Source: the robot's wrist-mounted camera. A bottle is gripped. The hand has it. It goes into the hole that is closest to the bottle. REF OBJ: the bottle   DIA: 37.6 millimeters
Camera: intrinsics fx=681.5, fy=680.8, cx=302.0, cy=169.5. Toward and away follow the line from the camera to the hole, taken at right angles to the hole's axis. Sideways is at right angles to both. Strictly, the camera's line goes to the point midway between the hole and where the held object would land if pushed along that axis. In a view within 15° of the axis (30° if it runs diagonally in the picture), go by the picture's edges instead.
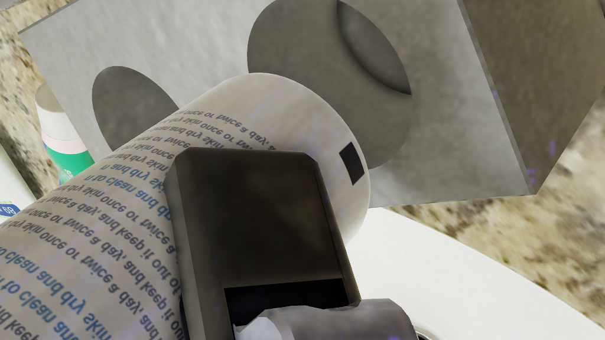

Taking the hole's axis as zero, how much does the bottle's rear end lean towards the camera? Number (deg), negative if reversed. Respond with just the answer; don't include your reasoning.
3
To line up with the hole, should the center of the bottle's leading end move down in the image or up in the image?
Up
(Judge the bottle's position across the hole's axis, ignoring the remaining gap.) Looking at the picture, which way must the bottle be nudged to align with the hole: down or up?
Up
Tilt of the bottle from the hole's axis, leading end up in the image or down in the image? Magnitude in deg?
0°
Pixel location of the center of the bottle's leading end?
[289, 158]
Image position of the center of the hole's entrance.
[324, 87]
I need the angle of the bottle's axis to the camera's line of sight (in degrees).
46°
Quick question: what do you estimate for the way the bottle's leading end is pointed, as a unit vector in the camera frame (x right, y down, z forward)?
[0.54, -0.48, 0.69]
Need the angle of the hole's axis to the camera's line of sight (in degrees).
44°
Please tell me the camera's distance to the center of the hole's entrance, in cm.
14.3 cm
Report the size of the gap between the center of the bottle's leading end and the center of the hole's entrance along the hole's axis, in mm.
20.0 mm
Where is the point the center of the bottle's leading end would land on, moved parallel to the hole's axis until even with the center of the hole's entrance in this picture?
[344, 110]
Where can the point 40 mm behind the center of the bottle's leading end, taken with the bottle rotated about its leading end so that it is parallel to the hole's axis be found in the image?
[136, 292]
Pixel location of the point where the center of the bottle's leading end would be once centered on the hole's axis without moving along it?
[266, 133]
